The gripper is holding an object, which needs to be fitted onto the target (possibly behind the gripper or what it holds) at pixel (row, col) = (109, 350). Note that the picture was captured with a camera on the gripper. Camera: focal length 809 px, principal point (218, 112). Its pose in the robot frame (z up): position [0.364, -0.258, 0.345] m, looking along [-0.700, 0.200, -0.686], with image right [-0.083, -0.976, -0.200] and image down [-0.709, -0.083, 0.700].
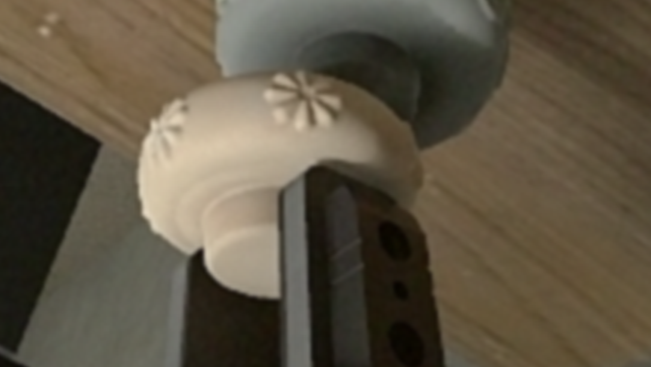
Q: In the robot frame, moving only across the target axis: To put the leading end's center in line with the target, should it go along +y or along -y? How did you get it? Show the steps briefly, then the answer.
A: Move right ≈ 13.1 mm, along [-0.11, -0.99, 0.00]
Move to the far side ≈ -0.9 mm, along [-0.99, 0.11, 0.00]
y: 13.1 × -0.99 + -0.9 × 0.11 = -13.1 mm
Answer: -y

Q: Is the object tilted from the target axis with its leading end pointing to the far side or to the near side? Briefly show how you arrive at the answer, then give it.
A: Leading end at (277, 144)
20 mm back along its center line: (277, 234)
If it were straight, that would be at (260, 226)
The difference has a component of 6.4 px to the far side
At about 3.34 px/mm, that's 6.4 / 3.34 = 1.9 mm
Its tail end leans asin(1.9 / 20) = 5° that way, so its leading end points to the near side
Answer: Near side

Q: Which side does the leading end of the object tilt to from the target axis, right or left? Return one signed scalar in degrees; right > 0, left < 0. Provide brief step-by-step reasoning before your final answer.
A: Leading end at (277, 144)
20 mm back along its center line: (277, 234)
If it were straight, that would be at (260, 226)
The difference has a component of 18.2 px right
At about 5.63 px/mm, that's 18.2 / 5.63 = 3.2 mm
Its tail end leans asin(3.2 / 20) = 9° that way, so its leading end points left
Answer: -9

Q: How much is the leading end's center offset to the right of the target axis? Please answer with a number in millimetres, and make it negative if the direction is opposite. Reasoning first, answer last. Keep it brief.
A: Leading end at (277, 144), target at (350, 109)
Gap along the axis ≈ 12.1 mm
Pushed straight on, it lands at (285, 101)
Its miss has a component of 65.0 px left
Scale that way ≈ 4.95 px/mm
Offset = 65.0 / 4.95 = 13.1 mm
Answer: -13.1

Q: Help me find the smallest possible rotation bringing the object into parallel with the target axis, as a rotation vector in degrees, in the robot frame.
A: [-9, 7, 0]

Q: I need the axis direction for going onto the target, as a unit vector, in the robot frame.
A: [0.00, 0.00, -1.00]

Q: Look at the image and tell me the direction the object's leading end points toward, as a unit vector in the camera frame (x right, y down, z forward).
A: [0.04, -0.78, 0.62]

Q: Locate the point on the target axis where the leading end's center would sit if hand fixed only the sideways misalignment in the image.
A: (345, 153)

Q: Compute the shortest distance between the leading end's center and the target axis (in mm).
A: 13.2 mm
